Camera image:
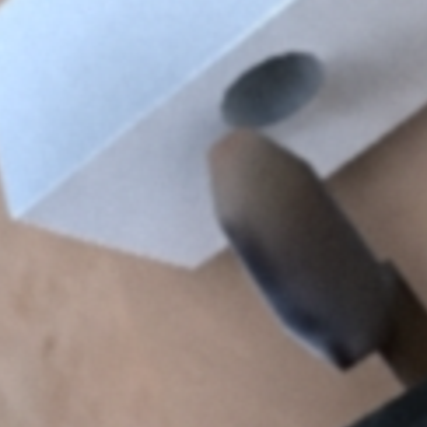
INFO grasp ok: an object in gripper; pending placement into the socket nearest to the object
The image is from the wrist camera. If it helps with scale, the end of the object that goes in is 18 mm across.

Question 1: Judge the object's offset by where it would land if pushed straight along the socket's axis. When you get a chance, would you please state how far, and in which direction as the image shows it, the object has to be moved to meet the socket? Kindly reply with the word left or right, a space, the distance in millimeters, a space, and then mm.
right 10 mm
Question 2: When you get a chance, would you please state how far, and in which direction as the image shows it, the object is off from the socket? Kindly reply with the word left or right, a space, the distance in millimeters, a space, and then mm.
left 10 mm
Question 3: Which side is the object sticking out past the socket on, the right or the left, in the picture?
left
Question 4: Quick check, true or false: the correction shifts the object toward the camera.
True
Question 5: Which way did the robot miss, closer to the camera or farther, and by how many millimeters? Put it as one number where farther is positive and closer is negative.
+2 mm
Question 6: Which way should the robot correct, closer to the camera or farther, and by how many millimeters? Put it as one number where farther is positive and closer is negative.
-2 mm
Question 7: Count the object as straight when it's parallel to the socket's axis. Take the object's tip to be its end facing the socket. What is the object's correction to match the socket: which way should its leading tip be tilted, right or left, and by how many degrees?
Right, 7 degrees
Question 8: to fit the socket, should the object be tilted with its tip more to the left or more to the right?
right
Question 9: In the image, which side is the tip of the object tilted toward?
Left
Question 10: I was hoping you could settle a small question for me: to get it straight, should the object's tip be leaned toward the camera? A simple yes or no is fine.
No
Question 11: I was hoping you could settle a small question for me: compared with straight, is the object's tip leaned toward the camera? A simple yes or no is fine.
Yes
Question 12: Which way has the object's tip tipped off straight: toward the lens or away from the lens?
Toward the lens, by 11°.
